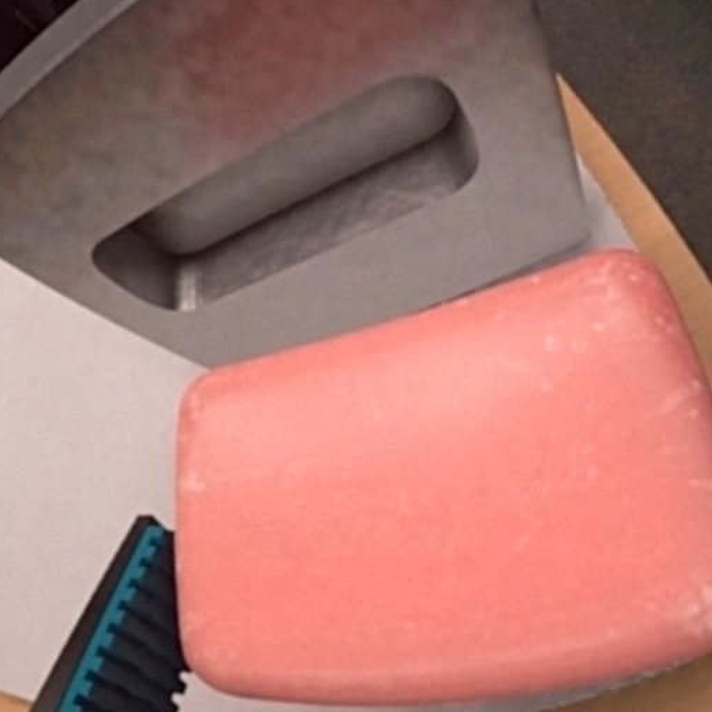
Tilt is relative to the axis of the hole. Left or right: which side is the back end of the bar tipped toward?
Left
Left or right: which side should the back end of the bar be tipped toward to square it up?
Right
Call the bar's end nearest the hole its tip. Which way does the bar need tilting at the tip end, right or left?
Left
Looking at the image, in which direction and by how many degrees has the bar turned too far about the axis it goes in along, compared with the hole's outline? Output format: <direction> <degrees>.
clockwise 2
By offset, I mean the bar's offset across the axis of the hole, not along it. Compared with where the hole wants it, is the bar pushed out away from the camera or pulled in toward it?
Pulled in
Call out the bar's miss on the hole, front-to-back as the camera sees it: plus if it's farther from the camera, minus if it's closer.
-1.4 mm
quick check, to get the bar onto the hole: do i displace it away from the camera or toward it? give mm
away from the camera, 1.4 mm
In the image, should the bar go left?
Yes
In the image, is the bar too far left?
No
